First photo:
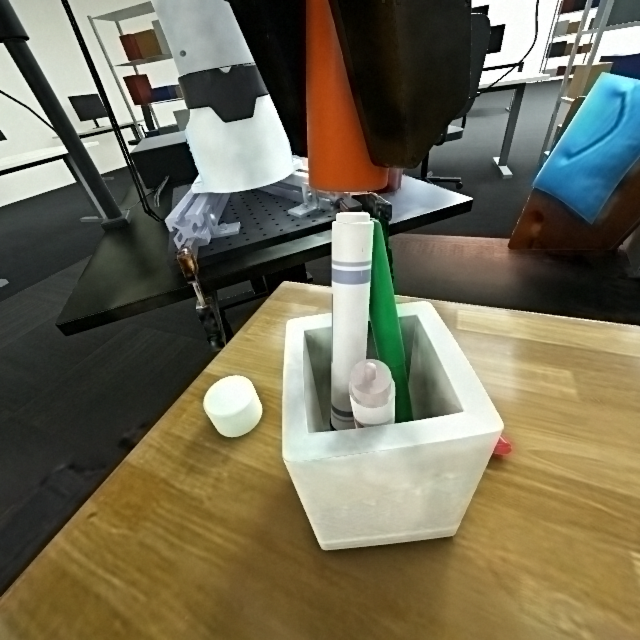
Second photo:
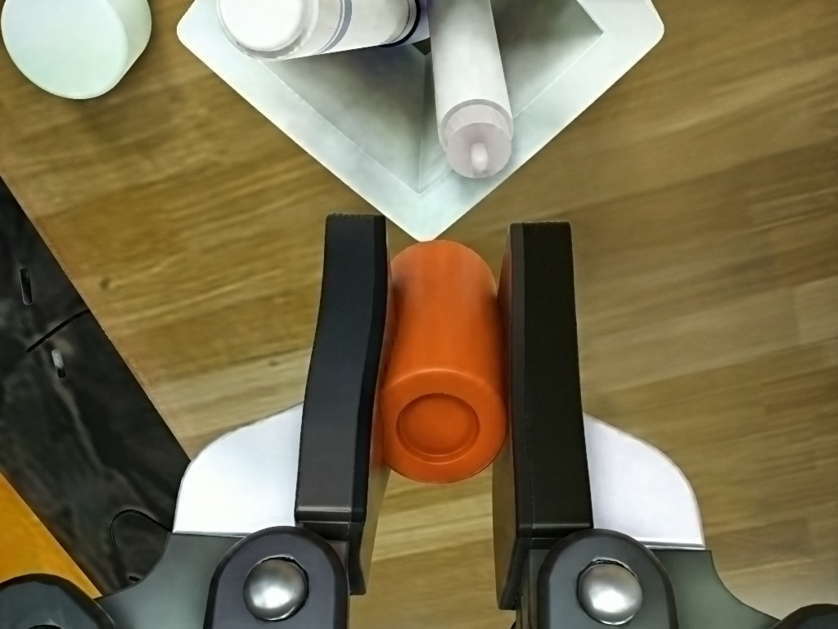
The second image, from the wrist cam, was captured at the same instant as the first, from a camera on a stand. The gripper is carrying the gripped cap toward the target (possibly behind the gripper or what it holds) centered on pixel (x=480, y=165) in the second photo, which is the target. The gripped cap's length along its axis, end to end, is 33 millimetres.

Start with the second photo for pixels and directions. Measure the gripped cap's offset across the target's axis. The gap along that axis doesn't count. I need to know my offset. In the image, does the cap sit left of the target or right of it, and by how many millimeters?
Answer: Left of it, 7 mm

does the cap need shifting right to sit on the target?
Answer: yes

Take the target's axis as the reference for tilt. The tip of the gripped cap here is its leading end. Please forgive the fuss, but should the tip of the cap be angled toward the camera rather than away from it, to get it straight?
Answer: Yes

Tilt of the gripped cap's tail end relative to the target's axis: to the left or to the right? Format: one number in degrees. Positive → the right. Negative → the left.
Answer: 1

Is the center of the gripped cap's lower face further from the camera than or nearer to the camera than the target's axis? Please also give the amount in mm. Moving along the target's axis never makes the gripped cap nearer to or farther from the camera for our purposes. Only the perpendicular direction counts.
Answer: nearer, 4 mm

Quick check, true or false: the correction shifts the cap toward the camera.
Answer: False
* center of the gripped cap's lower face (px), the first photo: [347, 185]
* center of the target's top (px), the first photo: [369, 364]
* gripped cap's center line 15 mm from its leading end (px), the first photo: [350, 93]
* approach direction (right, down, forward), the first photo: [0.13, 0.77, 0.63]
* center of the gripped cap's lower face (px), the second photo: [437, 293]
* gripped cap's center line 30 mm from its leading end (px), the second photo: [437, 414]
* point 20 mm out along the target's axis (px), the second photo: [483, 221]
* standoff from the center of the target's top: 46 mm
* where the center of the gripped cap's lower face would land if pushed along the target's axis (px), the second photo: [441, 145]
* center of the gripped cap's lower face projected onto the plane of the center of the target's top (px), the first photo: [358, 346]

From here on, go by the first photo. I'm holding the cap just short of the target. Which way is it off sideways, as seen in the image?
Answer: Left.

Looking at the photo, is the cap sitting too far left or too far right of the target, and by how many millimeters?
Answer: Too far left, 3 mm

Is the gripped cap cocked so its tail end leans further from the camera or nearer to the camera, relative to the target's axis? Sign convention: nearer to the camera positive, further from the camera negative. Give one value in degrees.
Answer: -7

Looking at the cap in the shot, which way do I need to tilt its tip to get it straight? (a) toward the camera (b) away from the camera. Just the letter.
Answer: b
